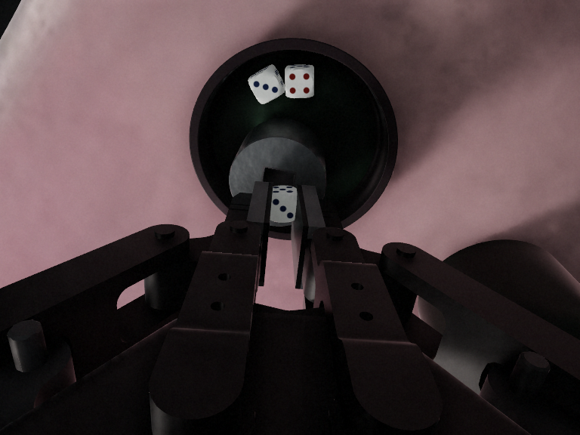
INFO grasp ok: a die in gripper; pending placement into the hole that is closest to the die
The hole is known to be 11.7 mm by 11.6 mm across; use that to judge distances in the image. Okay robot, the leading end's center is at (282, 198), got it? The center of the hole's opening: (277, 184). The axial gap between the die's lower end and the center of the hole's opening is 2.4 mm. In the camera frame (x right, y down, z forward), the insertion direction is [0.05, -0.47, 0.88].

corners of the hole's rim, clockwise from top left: (264, 167), (295, 173), (289, 200), (260, 195)
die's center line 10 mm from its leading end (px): (283, 207)
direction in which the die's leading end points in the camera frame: [-0.03, -0.37, 0.93]
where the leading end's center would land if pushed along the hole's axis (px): (283, 196)
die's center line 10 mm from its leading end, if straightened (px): (280, 210)
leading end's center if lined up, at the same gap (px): (276, 186)

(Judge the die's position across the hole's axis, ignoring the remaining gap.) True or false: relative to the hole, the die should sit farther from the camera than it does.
False

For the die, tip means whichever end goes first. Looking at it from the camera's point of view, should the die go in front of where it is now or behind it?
front

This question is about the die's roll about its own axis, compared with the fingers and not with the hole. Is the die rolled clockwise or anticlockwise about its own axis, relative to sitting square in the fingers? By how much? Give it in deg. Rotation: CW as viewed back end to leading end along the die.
5.9° anticlockwise

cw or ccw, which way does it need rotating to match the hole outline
cw

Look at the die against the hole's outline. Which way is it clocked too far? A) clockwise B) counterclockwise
B

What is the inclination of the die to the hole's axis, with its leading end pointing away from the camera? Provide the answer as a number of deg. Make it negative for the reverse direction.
7.2

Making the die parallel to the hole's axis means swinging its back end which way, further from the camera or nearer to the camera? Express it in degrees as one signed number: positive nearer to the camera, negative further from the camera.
-7.2
